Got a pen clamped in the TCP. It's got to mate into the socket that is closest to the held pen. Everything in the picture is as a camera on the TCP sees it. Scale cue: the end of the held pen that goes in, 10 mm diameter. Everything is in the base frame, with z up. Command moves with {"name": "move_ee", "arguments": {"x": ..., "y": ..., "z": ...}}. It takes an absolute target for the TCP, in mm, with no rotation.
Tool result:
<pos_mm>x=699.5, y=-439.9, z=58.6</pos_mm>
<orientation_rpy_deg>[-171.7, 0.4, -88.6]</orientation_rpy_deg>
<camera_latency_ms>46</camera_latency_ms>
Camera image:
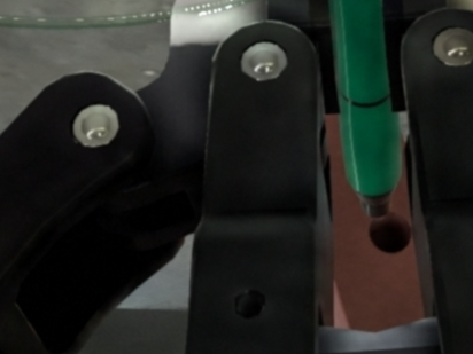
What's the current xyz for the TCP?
x=699.5, y=-439.9, z=58.6
